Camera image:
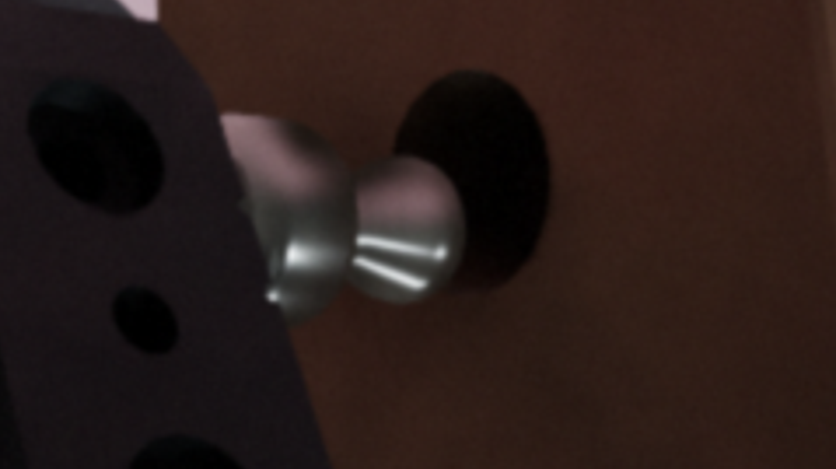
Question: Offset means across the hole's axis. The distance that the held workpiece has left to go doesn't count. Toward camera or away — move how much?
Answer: 1.9 mm away from the camera.
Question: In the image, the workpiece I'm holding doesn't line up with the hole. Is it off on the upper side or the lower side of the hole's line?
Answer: lower
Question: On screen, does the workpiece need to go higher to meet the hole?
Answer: Yes
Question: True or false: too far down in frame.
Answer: True
